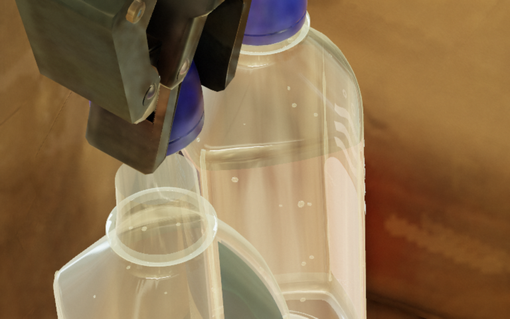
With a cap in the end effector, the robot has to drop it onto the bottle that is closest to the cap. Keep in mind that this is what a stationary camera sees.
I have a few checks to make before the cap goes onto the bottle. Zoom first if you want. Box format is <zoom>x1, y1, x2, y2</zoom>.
<zoom>70, 80, 250, 260</zoom>
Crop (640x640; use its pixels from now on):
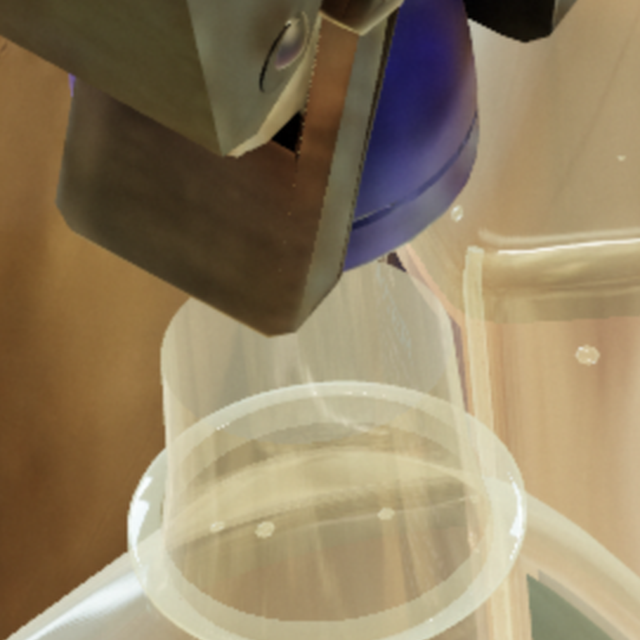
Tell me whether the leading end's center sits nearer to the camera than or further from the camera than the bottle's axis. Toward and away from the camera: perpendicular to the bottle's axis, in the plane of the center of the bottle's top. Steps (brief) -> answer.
Leading end at [290, 167], bottle at [306, 345]
Gap along the axis ≈ 13.1 mm
Pushed straight on, it lands at [304, 294]
Its miss has a component of 51.5 px further from the camera
Scale that way ≈ 8.35 px/mm
Offset = 51.5 / 8.35 = 6.2 mm
Final answer: Further
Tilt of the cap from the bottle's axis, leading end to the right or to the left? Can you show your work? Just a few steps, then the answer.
Leading end at [290, 167]
10 mm back along its center line: [271, 66]
If it were straight, that would be at [279, 67]
The difference has a component of 7.8 px to the left
At about 13.06 px/mm, that's 7.8 / 13.06 = 0.6 mm
Its top leans asin(0.6 / 10) = 3° that way, so its leading end points to the right
Final answer: Right
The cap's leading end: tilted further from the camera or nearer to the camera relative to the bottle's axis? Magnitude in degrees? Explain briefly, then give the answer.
Leading end at [290, 167]
10 mm back along its center line: [271, 66]
If it were straight, that would be at [279, 67]
The difference has a component of 2.0 px further from the camera
At about 8.18 px/mm, that's 2.0 / 8.18 = 0.2 mm
Its top leans asin(0.2 / 10) = 1° that way, so its leading end points nearer to the camera
Final answer: 1 degree nearer
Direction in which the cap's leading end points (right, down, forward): [0.11, 0.76, 0.64]
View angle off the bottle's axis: 49 degrees
